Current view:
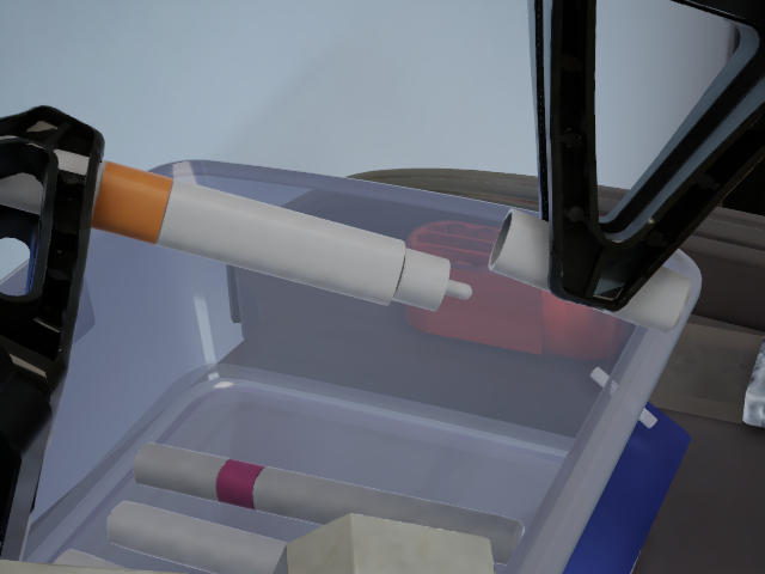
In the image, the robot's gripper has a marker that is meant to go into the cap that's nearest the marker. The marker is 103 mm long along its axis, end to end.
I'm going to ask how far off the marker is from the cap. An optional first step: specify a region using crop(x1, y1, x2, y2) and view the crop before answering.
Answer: crop(340, 190, 600, 450)
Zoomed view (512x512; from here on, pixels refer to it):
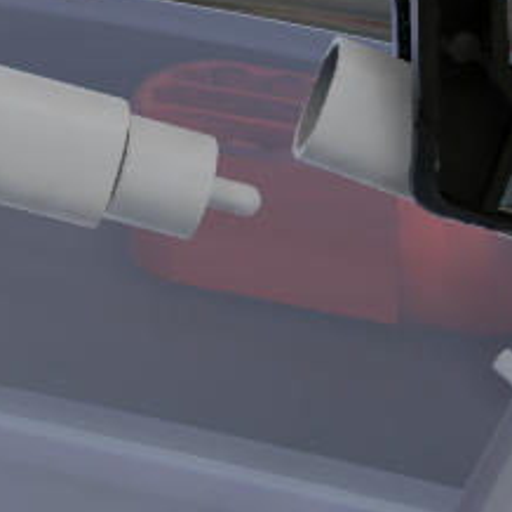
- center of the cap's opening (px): (317, 96)
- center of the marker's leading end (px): (260, 204)
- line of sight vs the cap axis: 82°
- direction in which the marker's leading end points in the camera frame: [0.95, 0.25, 0.18]
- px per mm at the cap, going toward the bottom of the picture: 10.2
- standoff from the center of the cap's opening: 2 mm
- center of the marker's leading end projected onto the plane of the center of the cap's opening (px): (277, 210)
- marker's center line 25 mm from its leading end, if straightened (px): (20, 114)
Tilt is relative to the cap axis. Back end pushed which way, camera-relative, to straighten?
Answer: Away from the camera.
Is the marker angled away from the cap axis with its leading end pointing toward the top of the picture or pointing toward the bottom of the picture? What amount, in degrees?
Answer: up, 5°
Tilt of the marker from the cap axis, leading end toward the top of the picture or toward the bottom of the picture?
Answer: up
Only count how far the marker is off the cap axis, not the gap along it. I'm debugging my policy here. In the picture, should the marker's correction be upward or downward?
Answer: Upward
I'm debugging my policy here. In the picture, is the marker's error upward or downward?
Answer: Downward
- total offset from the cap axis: 12 mm
